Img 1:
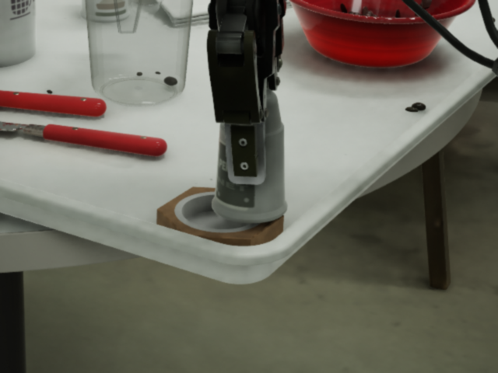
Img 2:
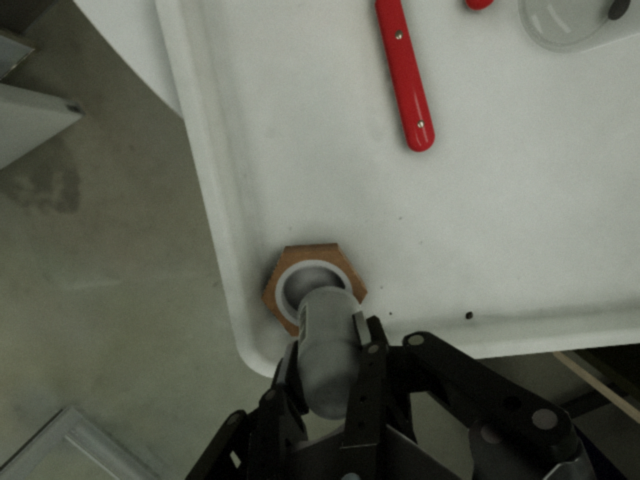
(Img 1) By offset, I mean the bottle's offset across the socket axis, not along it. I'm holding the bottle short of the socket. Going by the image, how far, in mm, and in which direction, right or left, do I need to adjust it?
17.2 mm, left
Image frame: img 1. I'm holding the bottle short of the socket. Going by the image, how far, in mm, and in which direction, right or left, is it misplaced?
17.2 mm, right
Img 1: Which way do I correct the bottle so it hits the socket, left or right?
left
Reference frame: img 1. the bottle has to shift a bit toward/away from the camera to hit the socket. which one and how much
toward, 1.4 mm
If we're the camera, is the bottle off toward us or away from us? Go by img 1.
away from us
